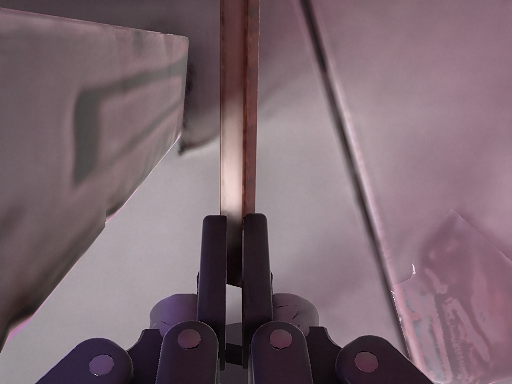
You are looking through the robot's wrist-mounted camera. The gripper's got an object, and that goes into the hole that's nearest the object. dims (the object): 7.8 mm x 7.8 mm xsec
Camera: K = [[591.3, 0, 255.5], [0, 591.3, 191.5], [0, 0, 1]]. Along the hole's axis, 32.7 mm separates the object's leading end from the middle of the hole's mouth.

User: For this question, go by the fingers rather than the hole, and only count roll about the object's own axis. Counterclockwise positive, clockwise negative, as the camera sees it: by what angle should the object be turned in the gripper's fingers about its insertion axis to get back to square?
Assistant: 26.8°
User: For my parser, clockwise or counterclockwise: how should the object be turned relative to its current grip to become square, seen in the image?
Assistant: counterclockwise
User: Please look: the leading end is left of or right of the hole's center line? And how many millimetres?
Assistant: 6 mm left
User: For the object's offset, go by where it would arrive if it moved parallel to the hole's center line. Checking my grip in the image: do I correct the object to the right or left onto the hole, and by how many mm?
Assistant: Right, 6 mm
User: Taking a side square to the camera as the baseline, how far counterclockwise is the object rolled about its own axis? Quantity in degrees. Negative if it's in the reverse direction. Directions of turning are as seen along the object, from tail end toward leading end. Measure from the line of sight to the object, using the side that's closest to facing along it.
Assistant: -26.0
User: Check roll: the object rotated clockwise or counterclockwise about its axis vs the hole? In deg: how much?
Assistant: 22.1 degrees clockwise
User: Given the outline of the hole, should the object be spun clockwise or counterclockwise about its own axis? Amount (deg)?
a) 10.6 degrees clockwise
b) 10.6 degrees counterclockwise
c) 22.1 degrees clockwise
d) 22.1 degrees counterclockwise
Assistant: d
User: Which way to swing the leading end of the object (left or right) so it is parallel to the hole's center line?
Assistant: Left
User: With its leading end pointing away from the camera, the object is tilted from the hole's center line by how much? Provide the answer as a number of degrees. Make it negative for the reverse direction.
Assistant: -7.7
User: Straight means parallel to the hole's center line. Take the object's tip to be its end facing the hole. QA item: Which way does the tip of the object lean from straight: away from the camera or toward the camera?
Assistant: The tip leans 7.7° toward the camera.
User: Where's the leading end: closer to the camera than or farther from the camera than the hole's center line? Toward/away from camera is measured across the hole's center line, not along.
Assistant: Closer
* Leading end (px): [237, 280]
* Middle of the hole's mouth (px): [236, 354]
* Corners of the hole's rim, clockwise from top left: [225, 342], [250, 347], [248, 367], [222, 361]
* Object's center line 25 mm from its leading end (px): [237, 201]
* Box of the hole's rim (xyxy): [222, 342, 250, 367]
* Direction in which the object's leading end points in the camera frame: [-0.02, 0.93, 0.36]
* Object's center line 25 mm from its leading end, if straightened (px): [255, 210]
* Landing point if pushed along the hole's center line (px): [216, 357]
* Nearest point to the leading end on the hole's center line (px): [258, 278]
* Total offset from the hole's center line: 7 mm
